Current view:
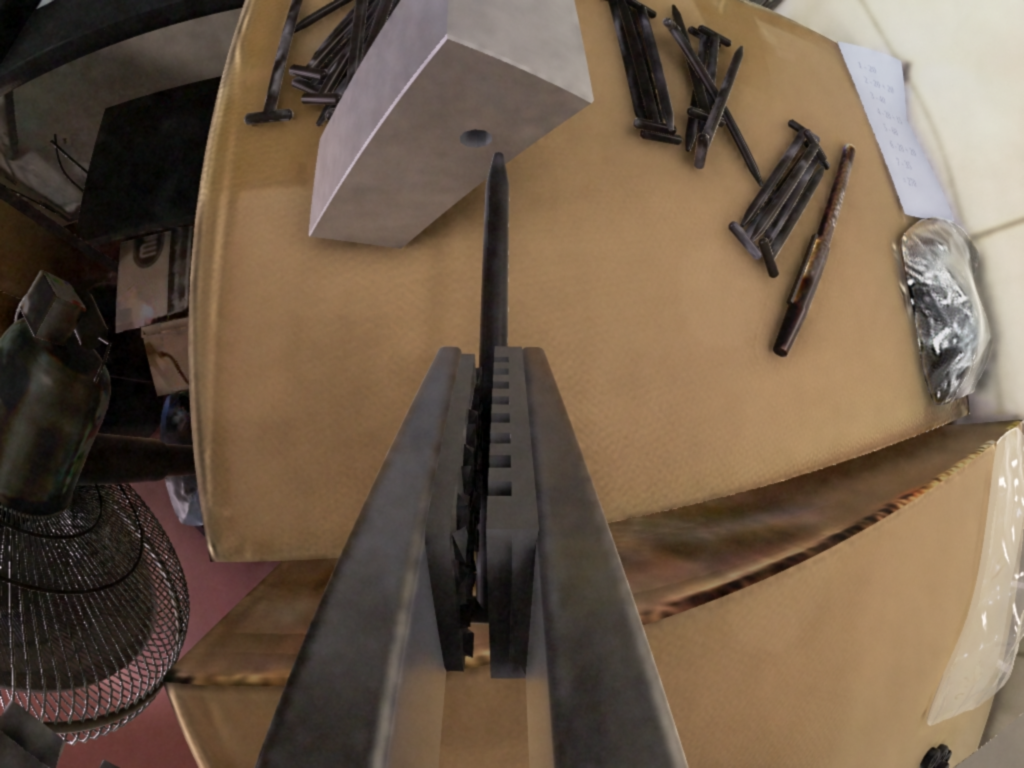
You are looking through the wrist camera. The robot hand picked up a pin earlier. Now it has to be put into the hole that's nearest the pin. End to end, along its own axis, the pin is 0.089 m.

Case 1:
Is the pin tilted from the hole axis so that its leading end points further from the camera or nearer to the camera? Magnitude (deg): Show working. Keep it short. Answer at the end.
Leading end at [498, 153]
30 mm back along its center line: [495, 281]
If it were straight, that would be at [504, 288]
The difference has a component of 5.6 px nearer to the camera
At about 1.59 px/mm, that's 5.6 / 1.59 = 3.5 mm
Its back end leans asin(3.5 / 30) = 7° that way, so its leading end points further from the camera
Final answer: further, 7 degrees
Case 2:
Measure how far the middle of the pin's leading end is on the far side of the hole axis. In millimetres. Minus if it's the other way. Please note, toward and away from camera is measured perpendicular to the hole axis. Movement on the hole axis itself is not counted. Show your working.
Leading end at [498, 153], hole at [475, 138]
Gap along the axis ≈ 3.7 mm
Pushed straight in, it lands at [497, 139]
Its miss has a component of 1.3 px further from the camera
Scale that way ≈ 2.61 px/mm
Offset = 1.3 / 2.61 = 0.5 mm
Final answer: +0.5
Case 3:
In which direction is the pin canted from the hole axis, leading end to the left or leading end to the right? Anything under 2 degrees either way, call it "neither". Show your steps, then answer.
Leading end at [498, 153]
30 mm back along its center line: [495, 281]
If it were straight, that would be at [504, 288]
The difference has a component of 9.9 px to the left
At about 5.45 px/mm, that's 9.9 / 5.45 = 1.8 mm
Its back end leans asin(1.8 / 30) = 3° that way, so its leading end points to the right
Final answer: right
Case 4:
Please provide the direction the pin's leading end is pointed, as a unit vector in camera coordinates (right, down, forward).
[0.01, -0.98, 0.20]
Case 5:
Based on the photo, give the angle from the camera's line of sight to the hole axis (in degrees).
55 degrees
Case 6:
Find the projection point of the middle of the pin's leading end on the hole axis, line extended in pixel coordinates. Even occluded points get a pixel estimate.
[476, 152]
